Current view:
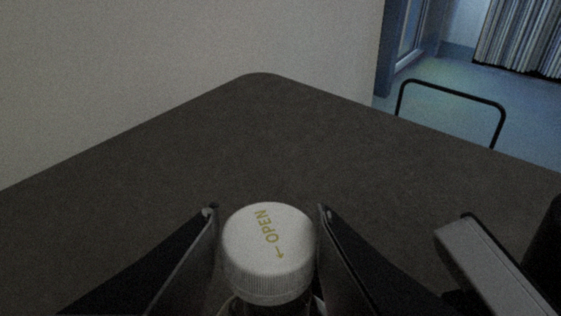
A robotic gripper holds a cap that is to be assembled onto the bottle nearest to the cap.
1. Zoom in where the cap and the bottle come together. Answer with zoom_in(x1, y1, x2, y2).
zoom_in(200, 146, 370, 316)
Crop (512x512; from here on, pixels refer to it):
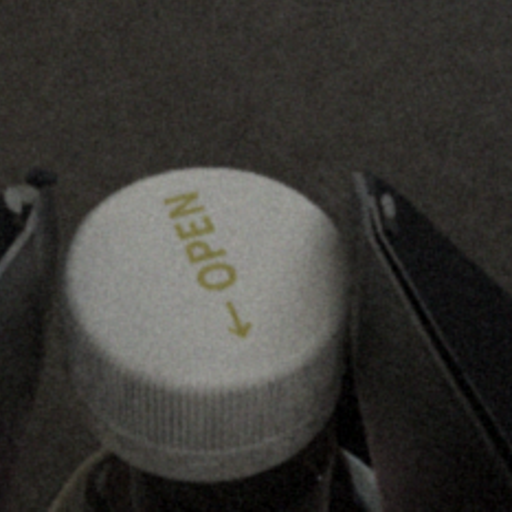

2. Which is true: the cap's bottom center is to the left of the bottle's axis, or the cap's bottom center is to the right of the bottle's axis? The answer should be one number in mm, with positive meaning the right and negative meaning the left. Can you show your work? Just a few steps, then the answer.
Bottom at (206, 358), bottle at (233, 422)
Gap along the axis ≈ 14.6 mm
Pushed straight on, it lands at (205, 438)
Its miss has a component of 27.6 px to the left
Scale that way ≈ 8.52 px/mm
Offset = 27.6 / 8.52 = 3.2 mm
Answer: -3.2

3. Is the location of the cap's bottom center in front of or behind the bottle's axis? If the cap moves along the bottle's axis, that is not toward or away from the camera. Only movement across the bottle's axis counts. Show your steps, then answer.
Bottom at (206, 358), bottle at (233, 422)
Gap along the axis ≈ 14.6 mm
Pushed straight on, it lands at (205, 438)
Its miss has a component of 16.7 px toward the viewer
Scale that way ≈ 7.45 px/mm
Offset = 16.7 / 7.45 = 2.2 mm
Answer: In front
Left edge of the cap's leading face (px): (68, 356)
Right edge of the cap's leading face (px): (343, 361)
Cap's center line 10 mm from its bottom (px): (206, 297)
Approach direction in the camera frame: [-0.03, 0.80, 0.60]
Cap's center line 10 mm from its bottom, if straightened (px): (207, 297)
